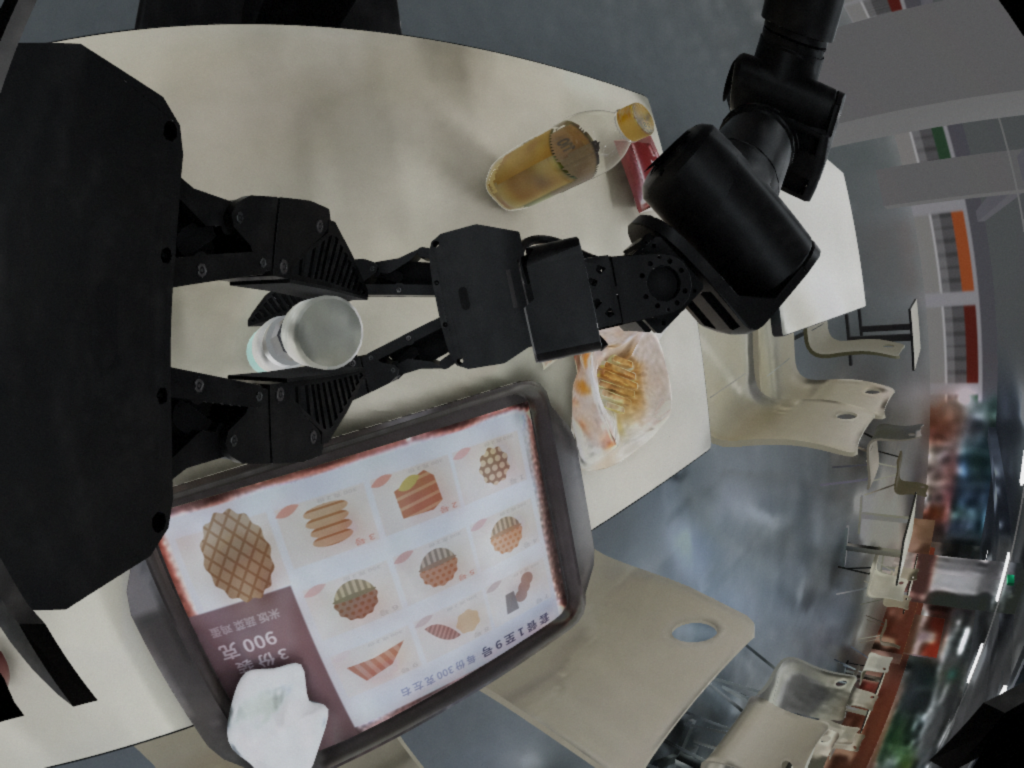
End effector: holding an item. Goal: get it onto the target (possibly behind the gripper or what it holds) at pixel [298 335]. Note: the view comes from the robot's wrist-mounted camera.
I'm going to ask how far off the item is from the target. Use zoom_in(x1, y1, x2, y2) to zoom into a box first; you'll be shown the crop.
zoom_in(240, 260, 370, 390)
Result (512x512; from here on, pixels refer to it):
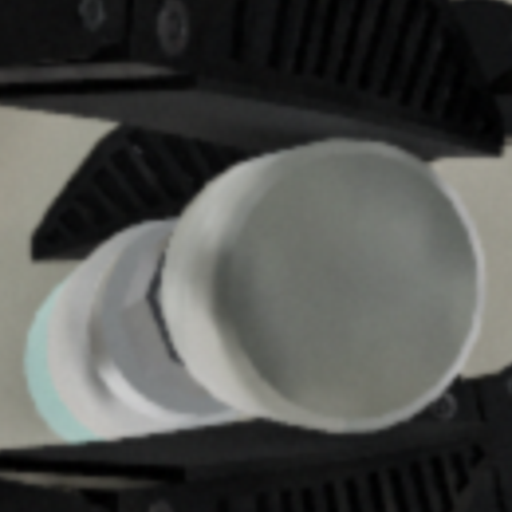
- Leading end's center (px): (288, 286)
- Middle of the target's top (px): (231, 296)
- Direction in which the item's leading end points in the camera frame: [-0.64, -0.09, 0.77]
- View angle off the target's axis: 15°
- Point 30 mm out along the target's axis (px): (283, 267)
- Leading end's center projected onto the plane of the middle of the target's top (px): (197, 332)
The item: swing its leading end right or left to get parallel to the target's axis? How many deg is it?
Right, 2°
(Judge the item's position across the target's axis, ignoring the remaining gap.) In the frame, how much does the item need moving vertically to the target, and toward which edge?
5 mm, toward the top edge
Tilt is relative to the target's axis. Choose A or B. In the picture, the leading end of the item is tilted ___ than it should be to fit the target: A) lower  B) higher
B
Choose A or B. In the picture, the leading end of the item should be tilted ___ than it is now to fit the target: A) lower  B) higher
A
